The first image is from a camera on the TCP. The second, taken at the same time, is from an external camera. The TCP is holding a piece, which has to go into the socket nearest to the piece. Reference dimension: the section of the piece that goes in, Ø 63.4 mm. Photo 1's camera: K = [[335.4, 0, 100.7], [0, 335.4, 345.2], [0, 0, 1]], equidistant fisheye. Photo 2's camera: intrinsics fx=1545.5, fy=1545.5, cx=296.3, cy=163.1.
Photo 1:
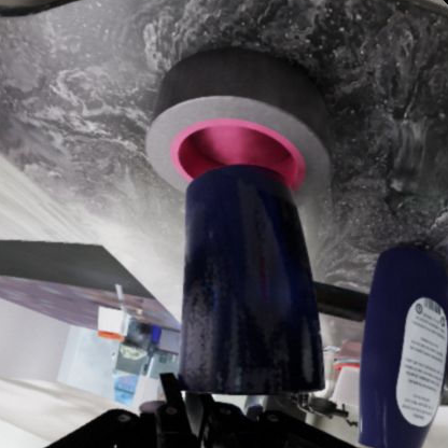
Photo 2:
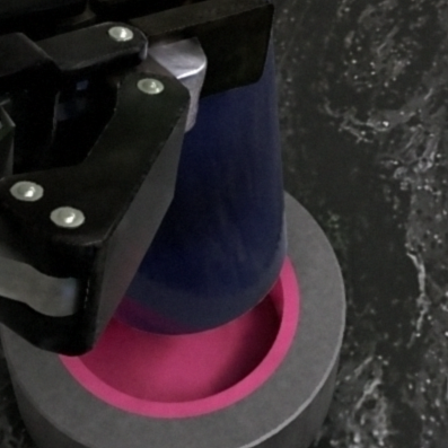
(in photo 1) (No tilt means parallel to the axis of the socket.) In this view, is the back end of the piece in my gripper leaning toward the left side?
No
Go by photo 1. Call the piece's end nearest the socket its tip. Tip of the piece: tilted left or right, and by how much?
Left by 14°
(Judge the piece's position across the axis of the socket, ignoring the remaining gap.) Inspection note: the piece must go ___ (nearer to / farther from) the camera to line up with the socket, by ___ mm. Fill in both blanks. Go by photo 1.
Nearer to, 10.2 mm
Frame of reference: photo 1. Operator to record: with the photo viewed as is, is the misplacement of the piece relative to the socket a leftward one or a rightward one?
Rightward
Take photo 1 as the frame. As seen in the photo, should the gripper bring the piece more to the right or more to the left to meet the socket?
It should bring it more to the left.
